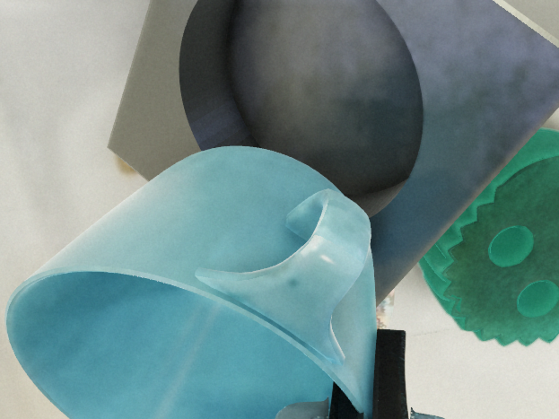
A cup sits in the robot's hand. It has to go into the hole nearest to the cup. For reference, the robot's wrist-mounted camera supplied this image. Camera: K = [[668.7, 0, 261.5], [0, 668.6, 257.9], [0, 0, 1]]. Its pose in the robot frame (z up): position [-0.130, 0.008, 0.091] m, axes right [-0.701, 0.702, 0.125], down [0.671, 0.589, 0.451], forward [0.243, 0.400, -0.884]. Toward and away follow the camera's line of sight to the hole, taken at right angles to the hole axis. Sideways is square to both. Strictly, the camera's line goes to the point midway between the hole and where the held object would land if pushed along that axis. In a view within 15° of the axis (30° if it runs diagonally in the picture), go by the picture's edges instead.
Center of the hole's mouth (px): (290,106)
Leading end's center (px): (266,229)
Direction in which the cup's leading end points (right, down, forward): [0.33, -0.70, 0.64]
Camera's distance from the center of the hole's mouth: 20.2 cm
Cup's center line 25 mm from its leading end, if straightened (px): (220,270)
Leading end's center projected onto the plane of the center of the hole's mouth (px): (288,209)
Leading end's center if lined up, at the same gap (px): (265,123)
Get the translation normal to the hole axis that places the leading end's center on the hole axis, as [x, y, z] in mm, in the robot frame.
[-24.0, -25.4, 4.8]
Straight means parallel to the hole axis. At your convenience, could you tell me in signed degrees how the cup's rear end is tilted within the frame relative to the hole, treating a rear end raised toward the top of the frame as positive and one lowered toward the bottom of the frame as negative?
-16°
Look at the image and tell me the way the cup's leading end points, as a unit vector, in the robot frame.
[-0.55, 0.08, -0.83]
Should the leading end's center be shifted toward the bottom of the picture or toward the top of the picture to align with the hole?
Up
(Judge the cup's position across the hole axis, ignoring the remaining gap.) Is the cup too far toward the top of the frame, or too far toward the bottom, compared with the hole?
Too far toward the bottom
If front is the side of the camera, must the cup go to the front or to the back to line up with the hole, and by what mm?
To the front, 25 mm.
